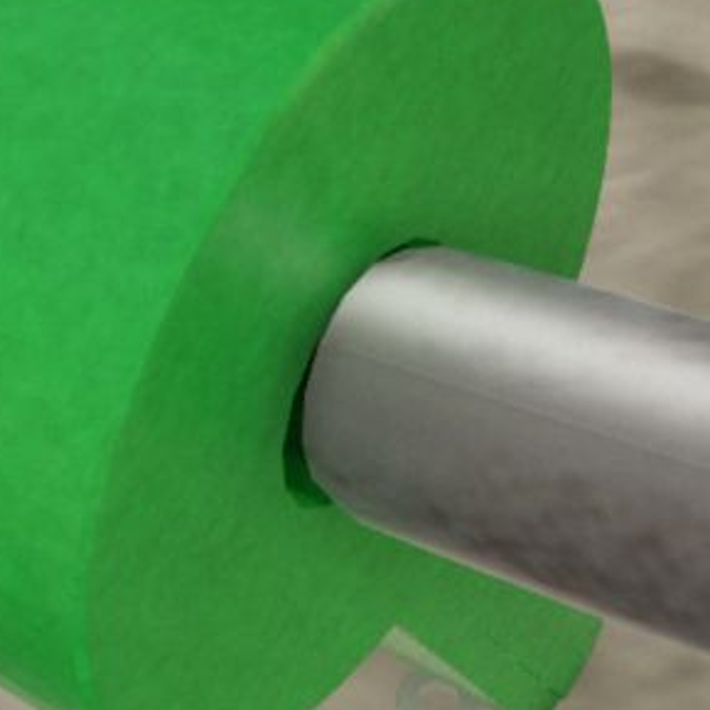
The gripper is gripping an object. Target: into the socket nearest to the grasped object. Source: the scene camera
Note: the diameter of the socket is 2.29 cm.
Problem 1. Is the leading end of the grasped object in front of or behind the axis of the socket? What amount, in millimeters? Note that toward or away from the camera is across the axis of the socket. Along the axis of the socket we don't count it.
4 mm in front
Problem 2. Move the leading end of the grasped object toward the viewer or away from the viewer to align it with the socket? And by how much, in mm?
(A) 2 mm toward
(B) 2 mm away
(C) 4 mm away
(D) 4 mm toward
C
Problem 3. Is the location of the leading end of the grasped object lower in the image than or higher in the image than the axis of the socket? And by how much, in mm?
0 mm
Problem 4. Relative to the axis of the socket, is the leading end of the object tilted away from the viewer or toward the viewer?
Away
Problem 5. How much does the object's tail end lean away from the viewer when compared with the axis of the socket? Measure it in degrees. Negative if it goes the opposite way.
-7
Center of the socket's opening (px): [370, 375]
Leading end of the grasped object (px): [381, 376]
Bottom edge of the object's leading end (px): [331, 506]
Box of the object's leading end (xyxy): [298, 242, 459, 506]
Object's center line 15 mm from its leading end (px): [560, 436]
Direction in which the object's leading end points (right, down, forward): [-0.67, -0.27, 0.69]
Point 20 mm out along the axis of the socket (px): [605, 486]
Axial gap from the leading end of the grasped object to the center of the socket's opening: 3 mm
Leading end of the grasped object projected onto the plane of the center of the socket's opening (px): [351, 362]
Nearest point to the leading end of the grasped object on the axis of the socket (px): [400, 389]
